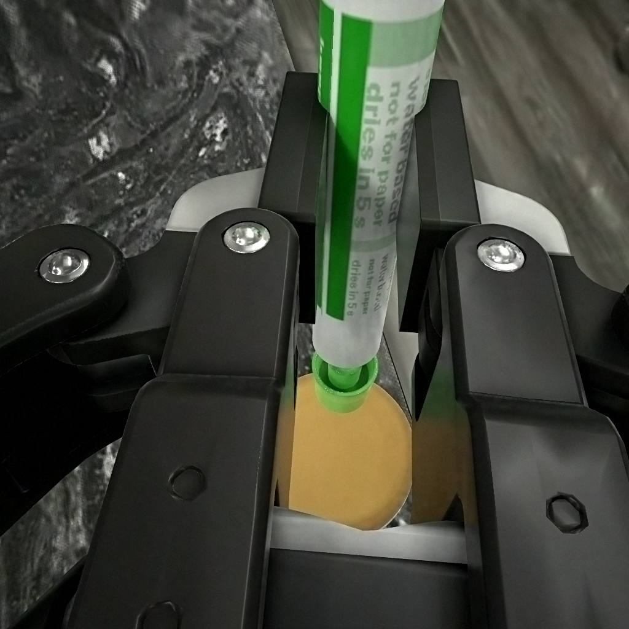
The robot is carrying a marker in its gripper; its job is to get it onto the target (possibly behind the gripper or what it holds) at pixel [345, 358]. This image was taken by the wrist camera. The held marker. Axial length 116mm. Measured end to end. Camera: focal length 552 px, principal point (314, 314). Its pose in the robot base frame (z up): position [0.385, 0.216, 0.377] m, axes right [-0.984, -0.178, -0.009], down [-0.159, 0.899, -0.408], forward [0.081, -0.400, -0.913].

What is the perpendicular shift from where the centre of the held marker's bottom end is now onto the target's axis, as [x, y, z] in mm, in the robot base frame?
[-0.5, -0.2, 0.0]

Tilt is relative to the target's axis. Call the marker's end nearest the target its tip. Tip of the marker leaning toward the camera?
Yes

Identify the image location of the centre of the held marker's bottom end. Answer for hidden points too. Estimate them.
(346, 341)

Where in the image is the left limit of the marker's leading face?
(312, 337)

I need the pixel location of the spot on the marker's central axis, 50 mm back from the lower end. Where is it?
(362, 179)

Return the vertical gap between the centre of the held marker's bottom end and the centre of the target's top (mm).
13.1 mm

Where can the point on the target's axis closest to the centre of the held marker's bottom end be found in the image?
(348, 340)

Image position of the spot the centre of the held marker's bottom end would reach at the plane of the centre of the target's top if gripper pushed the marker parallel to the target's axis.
(343, 358)

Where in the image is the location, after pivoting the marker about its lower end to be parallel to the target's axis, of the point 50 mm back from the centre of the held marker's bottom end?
(358, 232)
